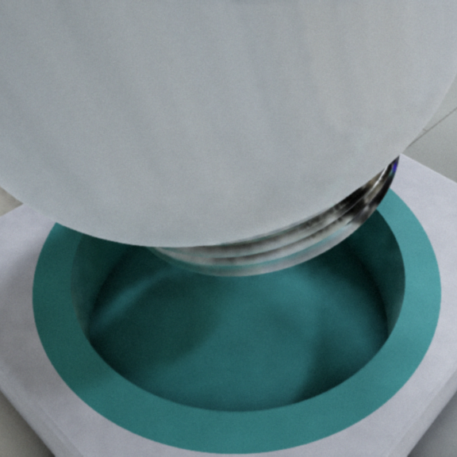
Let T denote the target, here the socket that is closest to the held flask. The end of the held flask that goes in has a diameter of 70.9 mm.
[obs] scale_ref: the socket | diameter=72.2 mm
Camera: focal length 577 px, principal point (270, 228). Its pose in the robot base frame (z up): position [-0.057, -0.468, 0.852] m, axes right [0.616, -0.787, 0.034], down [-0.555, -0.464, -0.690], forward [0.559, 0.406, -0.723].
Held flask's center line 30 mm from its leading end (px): (217, 48)
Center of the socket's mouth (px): (240, 257)
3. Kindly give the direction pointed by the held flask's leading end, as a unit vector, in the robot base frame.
[0.25, -0.13, -0.96]
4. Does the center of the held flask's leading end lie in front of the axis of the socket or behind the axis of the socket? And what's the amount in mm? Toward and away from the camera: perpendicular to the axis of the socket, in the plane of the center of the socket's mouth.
Behind, 17.5 mm
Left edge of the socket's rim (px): (74, 256)
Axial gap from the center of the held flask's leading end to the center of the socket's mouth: 13.6 mm
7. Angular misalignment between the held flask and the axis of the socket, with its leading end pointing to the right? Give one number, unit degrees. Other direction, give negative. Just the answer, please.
15
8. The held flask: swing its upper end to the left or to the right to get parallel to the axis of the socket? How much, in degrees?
Right, 15°
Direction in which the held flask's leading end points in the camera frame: [0.22, 0.58, 0.78]
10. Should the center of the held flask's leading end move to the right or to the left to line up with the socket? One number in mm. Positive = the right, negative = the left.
-3.4
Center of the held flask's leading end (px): (256, 158)
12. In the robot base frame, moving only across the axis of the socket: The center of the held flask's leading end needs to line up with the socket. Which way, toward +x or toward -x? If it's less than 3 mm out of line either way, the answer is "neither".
-x
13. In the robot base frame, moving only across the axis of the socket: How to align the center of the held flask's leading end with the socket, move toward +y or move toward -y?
-y
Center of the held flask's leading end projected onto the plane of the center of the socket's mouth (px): (255, 202)
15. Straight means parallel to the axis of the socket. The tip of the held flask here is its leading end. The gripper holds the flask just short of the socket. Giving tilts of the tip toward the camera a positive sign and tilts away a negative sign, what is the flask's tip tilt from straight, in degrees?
-7°
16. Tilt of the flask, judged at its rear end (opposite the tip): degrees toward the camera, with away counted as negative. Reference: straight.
7°
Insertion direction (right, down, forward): [-0.03, 0.69, 0.72]
